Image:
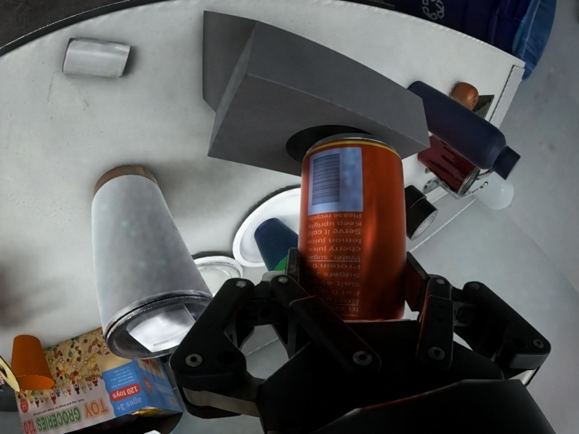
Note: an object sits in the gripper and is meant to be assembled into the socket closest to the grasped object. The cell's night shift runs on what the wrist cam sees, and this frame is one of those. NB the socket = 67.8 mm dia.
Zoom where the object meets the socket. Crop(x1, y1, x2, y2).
crop(160, 70, 510, 420)
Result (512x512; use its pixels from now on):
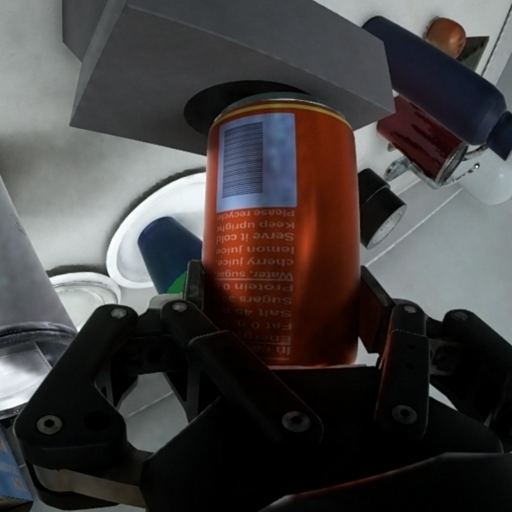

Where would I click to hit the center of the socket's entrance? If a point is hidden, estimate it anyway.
[253, 117]

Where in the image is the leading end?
[280, 119]

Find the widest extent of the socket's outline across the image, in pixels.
140

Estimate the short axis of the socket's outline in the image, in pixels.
64

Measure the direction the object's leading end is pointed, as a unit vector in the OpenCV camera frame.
[0.07, -0.98, 0.21]

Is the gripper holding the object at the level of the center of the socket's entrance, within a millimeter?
No

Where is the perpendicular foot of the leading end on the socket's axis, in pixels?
[253, 126]

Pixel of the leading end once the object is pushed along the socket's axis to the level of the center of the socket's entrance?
[280, 110]

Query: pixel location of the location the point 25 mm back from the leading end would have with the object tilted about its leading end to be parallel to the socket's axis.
[281, 170]

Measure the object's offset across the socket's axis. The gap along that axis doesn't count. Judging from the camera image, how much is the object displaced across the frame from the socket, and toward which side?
12.9 mm toward the right

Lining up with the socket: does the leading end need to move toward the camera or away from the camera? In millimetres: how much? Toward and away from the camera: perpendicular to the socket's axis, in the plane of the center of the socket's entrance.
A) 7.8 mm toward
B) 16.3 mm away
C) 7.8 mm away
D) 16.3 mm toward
C

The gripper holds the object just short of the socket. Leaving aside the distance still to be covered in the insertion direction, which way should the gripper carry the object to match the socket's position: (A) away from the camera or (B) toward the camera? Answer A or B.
A

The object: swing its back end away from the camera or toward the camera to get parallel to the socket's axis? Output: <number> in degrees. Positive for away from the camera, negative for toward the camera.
-1
